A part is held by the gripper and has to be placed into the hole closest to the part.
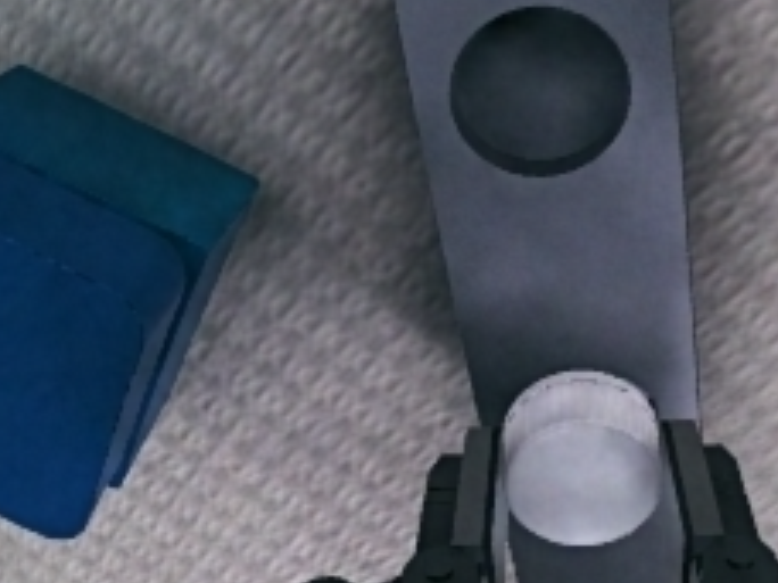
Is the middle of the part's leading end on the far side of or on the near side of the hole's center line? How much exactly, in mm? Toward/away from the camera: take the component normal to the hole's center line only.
7 mm to the near side
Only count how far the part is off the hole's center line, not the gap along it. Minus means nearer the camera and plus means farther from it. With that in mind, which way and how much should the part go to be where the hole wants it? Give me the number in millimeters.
+7 mm
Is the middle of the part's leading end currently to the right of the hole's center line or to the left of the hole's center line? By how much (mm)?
2 mm left
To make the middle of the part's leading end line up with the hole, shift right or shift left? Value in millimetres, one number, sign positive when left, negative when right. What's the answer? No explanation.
-2
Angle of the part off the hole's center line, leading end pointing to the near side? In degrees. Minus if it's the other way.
0
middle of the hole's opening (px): (589, 436)
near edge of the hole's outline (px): (584, 372)
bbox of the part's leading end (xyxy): [503, 369, 656, 495]
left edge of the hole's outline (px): (515, 442)
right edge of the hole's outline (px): (663, 430)
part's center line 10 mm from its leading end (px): (581, 464)
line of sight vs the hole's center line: 35 deg
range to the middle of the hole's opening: 20.4 cm
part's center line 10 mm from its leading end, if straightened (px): (582, 464)
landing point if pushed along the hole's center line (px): (578, 410)
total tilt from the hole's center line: 1 deg
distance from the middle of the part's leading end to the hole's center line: 7 mm
